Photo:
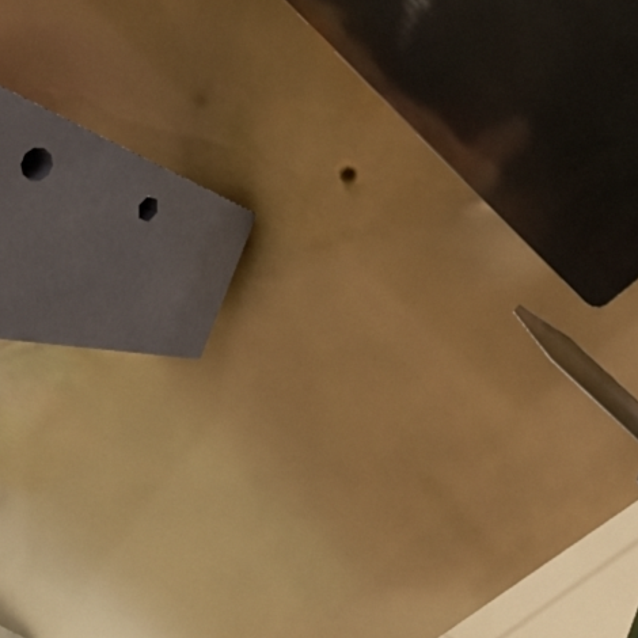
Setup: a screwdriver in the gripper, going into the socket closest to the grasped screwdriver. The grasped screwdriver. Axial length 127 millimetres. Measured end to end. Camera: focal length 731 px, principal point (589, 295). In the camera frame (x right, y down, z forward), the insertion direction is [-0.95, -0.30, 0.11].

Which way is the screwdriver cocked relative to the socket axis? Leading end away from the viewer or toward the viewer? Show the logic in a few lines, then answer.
If it were straight, the screwdriver would be seen about 79° from end-on
It's seen about 83° from end-on
Its tail end leans 83 - 79 = 4° away from the viewer, so its leading end points toward the viewer
Answer: toward
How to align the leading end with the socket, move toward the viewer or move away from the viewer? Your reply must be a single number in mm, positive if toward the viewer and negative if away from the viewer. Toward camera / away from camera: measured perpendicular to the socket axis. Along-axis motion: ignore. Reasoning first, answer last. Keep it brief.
Leading end at (516, 308), socket at (37, 164)
Gap along the axis ≈ 102.5 mm
Pushed straight in, it lands at (67, 165)
Its miss has a component of 29.1 px away from the viewer
Scale that way ≈ 4.08 px/mm
Offset = 29.1 / 4.08 = 7.1 mm
Answer: 7.1
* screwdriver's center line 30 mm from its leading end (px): (627, 410)
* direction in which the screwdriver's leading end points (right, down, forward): [-0.74, -0.67, 0.06]
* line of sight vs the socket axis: 46°
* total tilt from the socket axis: 25°
